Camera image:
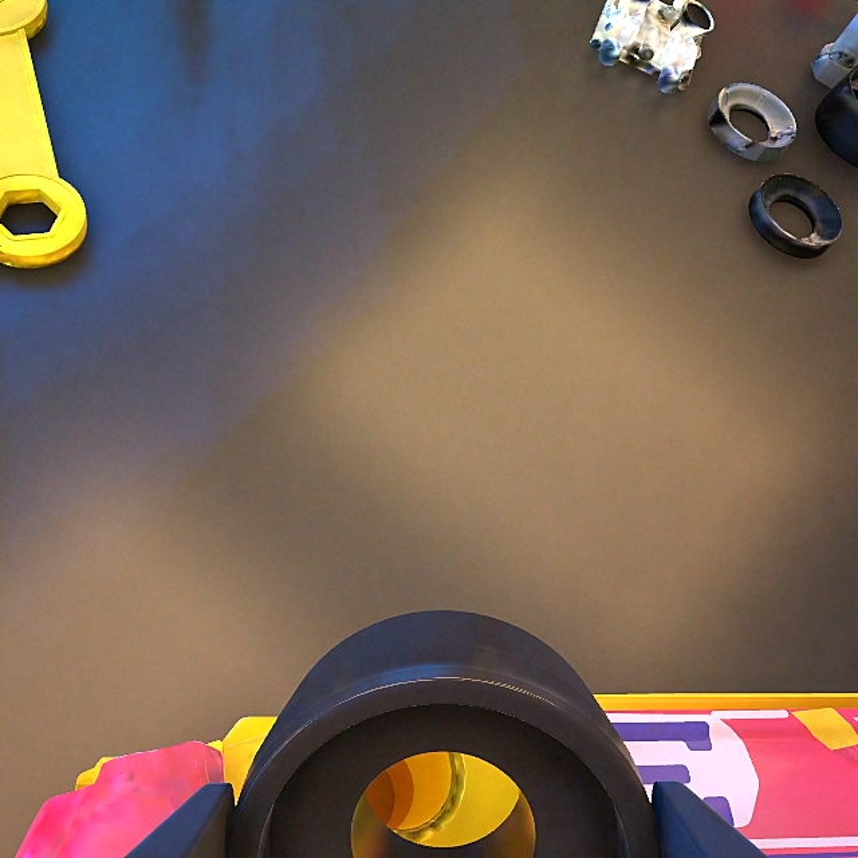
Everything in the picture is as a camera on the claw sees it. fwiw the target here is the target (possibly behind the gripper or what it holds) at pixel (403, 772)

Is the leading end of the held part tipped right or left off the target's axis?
Right
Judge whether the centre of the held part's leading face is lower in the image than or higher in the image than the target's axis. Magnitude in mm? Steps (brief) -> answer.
Leading end at (442, 770), target at (403, 772)
Gap along the axis ≈ 20.4 mm
Pushed straight on, it lands at (407, 786)
Its miss has a component of 14.6 px down in the image
Scale that way ≈ 7.05 px/mm
Offset = 14.6 / 7.05 = 2.1 mm
Answer: Lower, 2.1 mm
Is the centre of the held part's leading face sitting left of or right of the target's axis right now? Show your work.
Leading end at (442, 770), target at (403, 772)
Gap along the axis ≈ 20.4 mm
Pushed straight on, it lands at (407, 786)
Its miss has a component of 4.2 px right
Scale that way ≈ 6.44 px/mm
Offset = 4.2 / 6.44 = 0.7 mm
Answer: Right
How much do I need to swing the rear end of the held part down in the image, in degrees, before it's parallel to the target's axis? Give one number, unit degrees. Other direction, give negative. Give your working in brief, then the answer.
Leading end at (442, 770)
10 mm back along its center line: (442, 813)
If it were straight, that would be at (463, 760)
The difference has a component of 51.8 px down in the image
At about 8.87 px/mm, that's 51.8 / 8.87 = 5.8 mm
Its rear end leans asin(5.8 / 10) = 35° that way, so its leading end points up in the image
Answer: -35
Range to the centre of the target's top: 14.5 cm
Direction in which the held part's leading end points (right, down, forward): [0.01, -0.14, 0.99]
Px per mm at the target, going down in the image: 7.0
